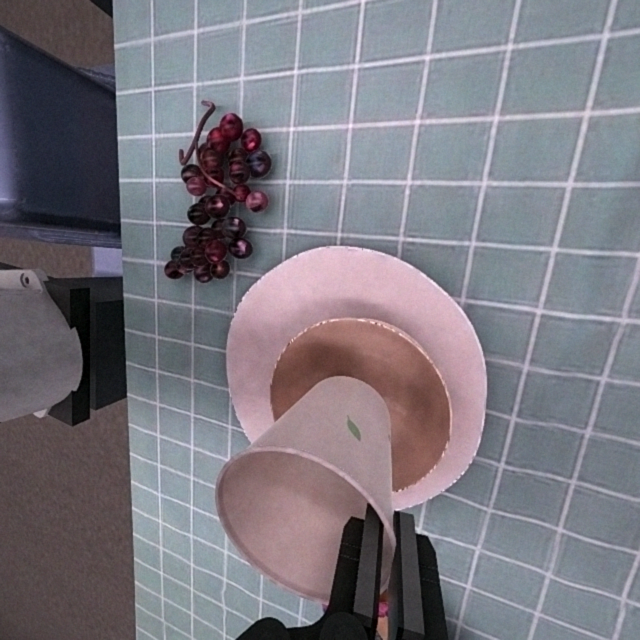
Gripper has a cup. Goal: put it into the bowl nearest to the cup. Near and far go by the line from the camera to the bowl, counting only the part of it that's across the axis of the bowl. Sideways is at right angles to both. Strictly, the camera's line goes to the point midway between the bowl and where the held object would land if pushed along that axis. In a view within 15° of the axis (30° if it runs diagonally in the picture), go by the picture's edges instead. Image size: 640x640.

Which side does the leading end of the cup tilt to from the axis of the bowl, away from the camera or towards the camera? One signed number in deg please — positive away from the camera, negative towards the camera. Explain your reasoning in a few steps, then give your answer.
If it were straight, the cup would be seen about 30° from end-on
It's seen about 37° from end-on
Its back end leans 37 - 30 = 7° away from the camera, so its leading end points towards the camera
Answer: -7
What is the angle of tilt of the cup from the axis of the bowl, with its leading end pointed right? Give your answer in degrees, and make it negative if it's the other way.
-4
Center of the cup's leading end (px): x=347, y=413
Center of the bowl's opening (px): x=351, y=409
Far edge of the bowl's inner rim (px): x=314, y=474
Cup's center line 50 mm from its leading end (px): x=320, y=475
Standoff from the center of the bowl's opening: 7.0 mm
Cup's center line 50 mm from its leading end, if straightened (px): x=318, y=462
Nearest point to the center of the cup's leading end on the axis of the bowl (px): x=348, y=414
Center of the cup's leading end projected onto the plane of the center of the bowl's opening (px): x=350, y=408
